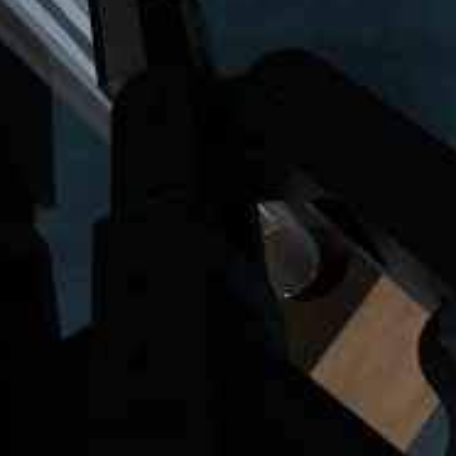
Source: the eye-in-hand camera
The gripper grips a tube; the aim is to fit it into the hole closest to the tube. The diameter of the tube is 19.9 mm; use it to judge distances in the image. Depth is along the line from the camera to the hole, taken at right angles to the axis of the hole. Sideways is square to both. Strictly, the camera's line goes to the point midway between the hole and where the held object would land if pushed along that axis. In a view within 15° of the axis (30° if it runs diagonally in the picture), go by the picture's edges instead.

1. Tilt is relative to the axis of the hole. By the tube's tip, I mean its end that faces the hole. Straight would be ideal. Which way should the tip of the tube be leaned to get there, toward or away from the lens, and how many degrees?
Toward the lens, 10°

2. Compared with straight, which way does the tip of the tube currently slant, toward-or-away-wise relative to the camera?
Away from the camera

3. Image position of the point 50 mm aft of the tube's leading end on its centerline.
(209, 182)

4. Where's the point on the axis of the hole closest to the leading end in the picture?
(288, 237)

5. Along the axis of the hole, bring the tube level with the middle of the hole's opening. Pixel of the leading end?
(305, 287)

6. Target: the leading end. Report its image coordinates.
(282, 262)

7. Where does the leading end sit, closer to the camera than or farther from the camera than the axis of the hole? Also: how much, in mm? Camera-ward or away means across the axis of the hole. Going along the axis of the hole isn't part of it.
closer, 5.1 mm

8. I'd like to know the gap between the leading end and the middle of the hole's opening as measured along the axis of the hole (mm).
14.2 mm

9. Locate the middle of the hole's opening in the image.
(310, 262)

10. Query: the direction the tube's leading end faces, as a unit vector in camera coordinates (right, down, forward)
[0.46, 0.51, 0.73]

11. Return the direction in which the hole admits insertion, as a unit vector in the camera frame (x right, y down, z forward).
[0.53, 0.61, 0.59]

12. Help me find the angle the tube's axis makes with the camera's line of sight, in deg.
28°
